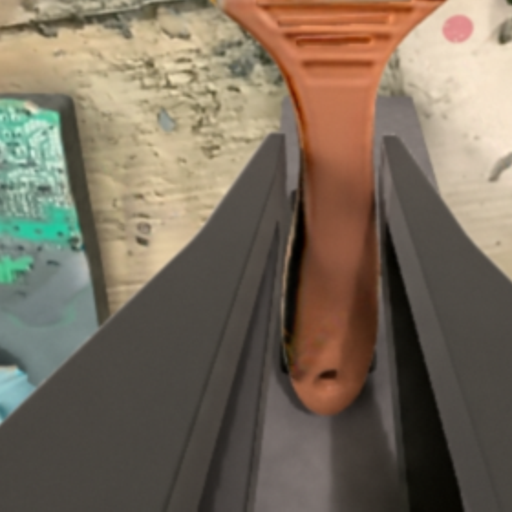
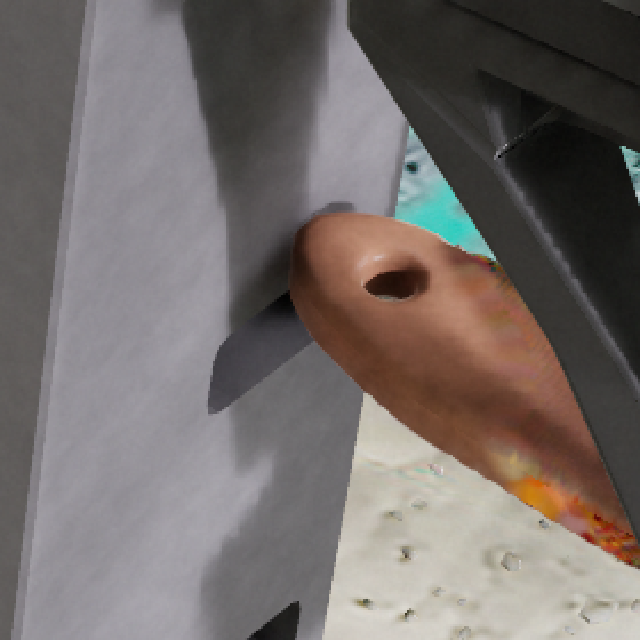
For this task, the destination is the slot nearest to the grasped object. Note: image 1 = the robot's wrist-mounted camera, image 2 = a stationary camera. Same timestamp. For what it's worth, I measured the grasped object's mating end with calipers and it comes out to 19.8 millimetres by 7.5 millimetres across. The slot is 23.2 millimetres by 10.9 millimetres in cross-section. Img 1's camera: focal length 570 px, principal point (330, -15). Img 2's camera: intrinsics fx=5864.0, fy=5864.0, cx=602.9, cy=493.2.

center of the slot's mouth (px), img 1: (328, 351)
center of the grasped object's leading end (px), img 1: (328, 402)
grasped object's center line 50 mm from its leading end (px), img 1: (330, 220)
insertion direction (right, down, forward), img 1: [-0.01, 0.94, 0.35]
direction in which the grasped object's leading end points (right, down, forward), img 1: [-0.01, 0.94, 0.33]
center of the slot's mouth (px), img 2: (284, 328)
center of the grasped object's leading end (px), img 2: (300, 241)
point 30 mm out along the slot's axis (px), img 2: (520, 481)
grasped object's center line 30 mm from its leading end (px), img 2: (540, 398)
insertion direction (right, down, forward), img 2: [-0.79, -0.51, 0.35]
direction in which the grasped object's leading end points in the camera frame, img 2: [-0.79, -0.52, 0.33]
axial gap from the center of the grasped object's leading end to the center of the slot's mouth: 0.2 mm
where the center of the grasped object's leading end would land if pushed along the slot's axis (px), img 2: (299, 240)
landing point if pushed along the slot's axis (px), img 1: (328, 402)
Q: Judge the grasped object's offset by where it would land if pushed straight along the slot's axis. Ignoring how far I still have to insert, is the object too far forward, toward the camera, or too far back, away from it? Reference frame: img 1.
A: It's too far forward.
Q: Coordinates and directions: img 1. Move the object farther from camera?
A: Yes
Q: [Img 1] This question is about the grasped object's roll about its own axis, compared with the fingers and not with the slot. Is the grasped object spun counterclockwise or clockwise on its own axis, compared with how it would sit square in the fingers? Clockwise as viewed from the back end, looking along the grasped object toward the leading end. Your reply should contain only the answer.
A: counterclockwise
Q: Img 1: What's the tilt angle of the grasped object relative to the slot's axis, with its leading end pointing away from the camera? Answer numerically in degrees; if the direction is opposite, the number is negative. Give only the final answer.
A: -1
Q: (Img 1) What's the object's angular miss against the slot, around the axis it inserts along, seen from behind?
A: 5 degrees counterclockwise
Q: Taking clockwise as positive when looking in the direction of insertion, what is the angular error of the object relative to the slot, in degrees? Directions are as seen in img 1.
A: -5°
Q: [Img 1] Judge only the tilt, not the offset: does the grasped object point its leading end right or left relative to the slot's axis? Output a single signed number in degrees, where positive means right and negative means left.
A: 0
